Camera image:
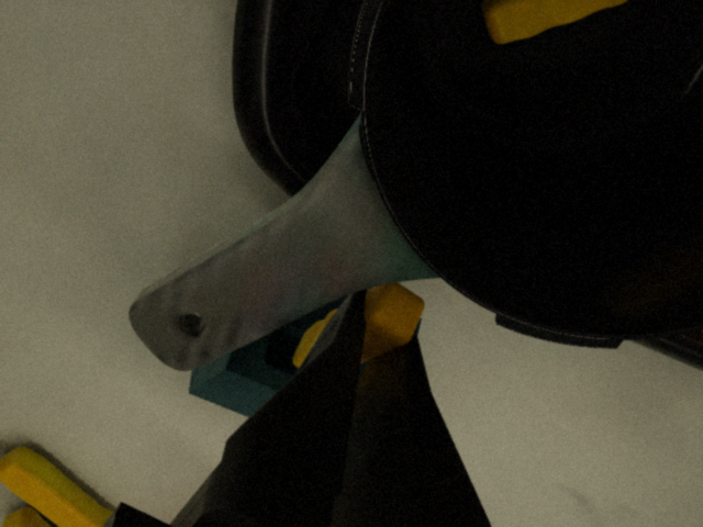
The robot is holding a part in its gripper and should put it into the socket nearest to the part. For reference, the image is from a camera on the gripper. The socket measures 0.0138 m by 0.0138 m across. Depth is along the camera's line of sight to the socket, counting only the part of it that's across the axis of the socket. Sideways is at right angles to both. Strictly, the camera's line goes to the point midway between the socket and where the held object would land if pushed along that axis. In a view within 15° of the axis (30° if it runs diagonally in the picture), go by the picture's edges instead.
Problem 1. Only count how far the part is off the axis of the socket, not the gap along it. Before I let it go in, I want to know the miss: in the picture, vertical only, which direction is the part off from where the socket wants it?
Down

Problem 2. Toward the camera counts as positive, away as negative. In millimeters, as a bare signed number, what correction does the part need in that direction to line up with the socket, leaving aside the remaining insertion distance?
3.5

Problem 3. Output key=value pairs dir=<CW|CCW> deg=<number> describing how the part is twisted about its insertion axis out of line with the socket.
dir=CW deg=8

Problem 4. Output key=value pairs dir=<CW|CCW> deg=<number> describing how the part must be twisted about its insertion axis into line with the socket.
dir=CCW deg=8
